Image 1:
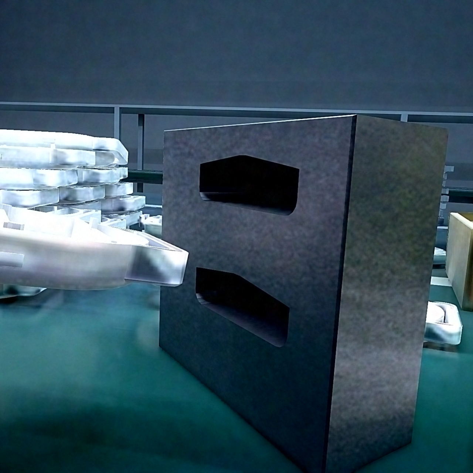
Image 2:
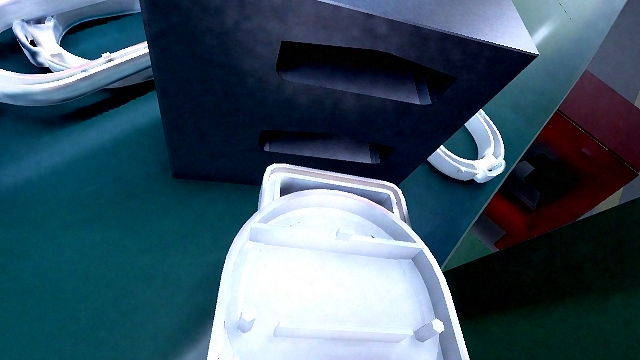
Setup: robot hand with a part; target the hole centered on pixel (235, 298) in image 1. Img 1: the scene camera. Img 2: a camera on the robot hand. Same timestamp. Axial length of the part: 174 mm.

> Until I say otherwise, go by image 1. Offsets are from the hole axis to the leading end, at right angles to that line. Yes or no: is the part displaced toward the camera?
No

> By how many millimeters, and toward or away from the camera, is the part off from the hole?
1.0 mm away from the camera.

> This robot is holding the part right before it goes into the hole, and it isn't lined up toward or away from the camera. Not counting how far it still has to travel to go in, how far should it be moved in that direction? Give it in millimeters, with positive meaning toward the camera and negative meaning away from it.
+1.0 mm

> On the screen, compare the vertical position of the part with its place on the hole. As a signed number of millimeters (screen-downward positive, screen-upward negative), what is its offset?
-17.8 mm

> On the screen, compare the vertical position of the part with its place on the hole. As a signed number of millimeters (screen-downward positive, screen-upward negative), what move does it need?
+17.8 mm

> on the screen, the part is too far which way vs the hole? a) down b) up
b

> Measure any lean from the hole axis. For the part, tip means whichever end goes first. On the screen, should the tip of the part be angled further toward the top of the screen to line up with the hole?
Yes

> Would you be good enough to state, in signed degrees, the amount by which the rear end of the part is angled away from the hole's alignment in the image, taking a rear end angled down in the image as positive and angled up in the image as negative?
-12°
